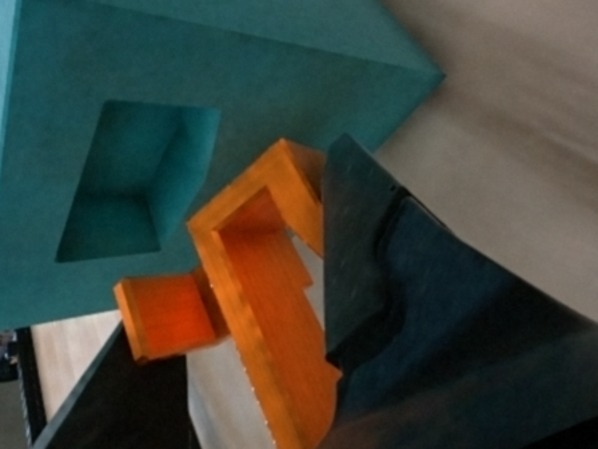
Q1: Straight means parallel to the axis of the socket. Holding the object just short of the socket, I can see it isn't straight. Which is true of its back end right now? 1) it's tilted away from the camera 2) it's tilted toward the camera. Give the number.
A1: 1
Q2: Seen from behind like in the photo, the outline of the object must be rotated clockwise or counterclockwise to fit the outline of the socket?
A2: counterclockwise
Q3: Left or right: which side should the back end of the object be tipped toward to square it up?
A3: Left
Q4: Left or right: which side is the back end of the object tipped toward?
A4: Right
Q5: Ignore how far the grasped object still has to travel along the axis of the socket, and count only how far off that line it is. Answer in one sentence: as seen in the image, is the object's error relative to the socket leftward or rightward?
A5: Its error is rightward.
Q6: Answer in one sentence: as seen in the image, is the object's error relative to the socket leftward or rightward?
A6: Its error is rightward.
